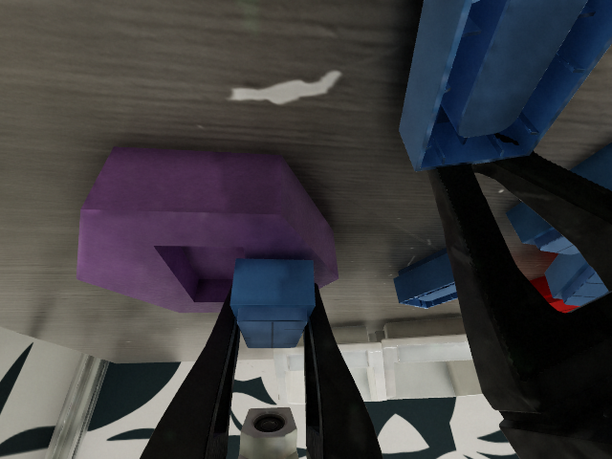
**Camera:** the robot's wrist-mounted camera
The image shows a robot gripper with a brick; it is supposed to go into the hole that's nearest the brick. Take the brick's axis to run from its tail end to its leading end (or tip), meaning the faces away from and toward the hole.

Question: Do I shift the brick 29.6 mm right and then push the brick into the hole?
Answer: Not yet. That move goes the wrong way. Shift the brick 29.6 mm left. Then slide it straight in.
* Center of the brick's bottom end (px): [274, 286]
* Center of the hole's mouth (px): [214, 279]
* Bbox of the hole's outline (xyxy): [153, 245, 253, 302]
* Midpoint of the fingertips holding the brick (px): [275, 289]
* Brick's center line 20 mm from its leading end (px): [272, 327]
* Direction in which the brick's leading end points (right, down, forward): [-0.03, -0.84, 0.54]
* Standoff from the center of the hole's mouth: 2.3 mm
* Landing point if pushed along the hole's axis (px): [274, 282]
